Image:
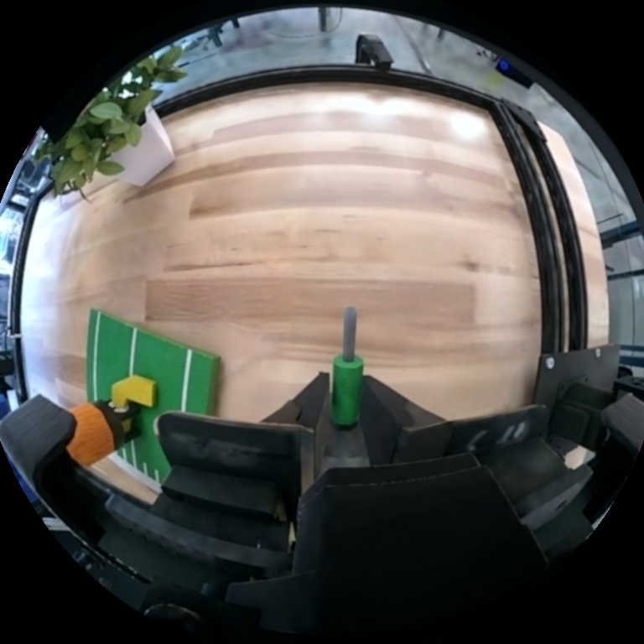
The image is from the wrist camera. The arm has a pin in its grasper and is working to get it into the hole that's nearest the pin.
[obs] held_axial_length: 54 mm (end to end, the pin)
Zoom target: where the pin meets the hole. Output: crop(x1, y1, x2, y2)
crop(270, 320, 430, 480)
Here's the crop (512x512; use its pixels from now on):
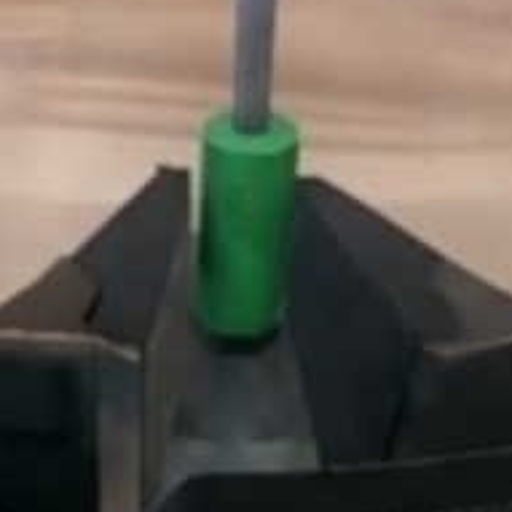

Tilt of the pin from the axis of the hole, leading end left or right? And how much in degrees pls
Left, 1 deg
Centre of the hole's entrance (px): (238, 322)
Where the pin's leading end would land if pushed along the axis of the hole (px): (237, 335)

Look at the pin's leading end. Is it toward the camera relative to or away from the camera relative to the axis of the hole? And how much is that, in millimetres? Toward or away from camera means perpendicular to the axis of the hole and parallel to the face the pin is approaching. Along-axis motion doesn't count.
Toward, 2.8 mm
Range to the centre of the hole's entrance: 12.4 cm
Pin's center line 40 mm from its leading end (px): (254, 62)

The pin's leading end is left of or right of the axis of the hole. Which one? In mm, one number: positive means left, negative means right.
0.0
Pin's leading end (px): (238, 307)

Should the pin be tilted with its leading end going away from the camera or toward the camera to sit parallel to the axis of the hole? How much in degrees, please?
Away, 7 deg

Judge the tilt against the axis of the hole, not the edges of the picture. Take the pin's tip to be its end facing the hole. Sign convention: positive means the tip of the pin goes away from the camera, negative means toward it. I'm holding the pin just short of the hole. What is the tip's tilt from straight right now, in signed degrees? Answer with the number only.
-7
